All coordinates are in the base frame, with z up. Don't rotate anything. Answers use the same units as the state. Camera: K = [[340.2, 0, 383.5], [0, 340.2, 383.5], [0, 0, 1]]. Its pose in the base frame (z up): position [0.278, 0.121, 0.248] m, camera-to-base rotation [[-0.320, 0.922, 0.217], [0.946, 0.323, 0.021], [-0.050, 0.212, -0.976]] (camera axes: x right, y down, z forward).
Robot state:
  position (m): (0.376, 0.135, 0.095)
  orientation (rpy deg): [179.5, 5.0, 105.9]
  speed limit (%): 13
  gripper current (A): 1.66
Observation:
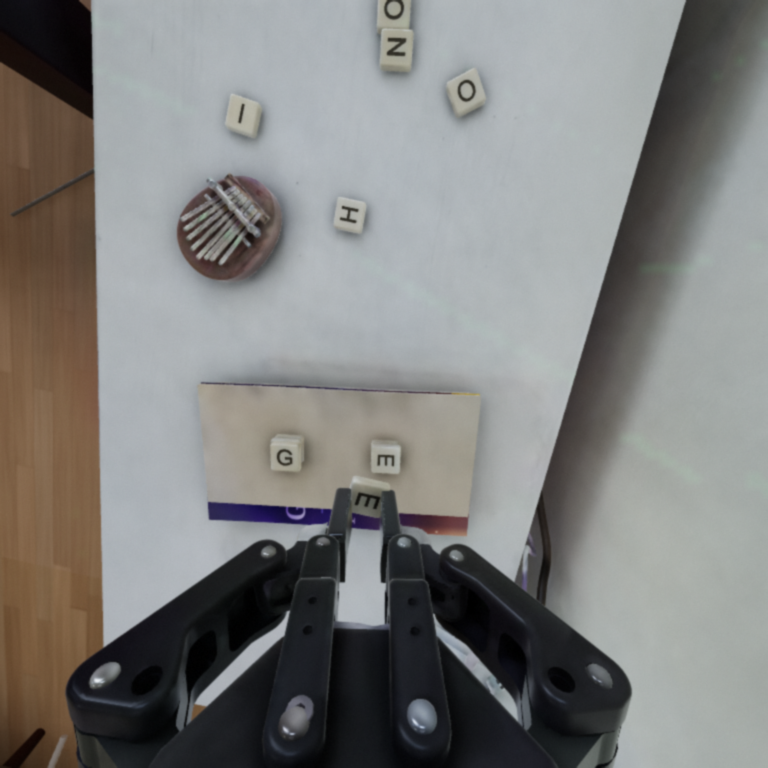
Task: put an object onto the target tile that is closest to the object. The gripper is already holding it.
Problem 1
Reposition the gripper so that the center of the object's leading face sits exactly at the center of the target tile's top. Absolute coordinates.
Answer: (0.380, 0.144, 0.041)

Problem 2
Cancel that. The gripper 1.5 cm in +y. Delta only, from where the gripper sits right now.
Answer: (0.000, 0.015, 0.000)
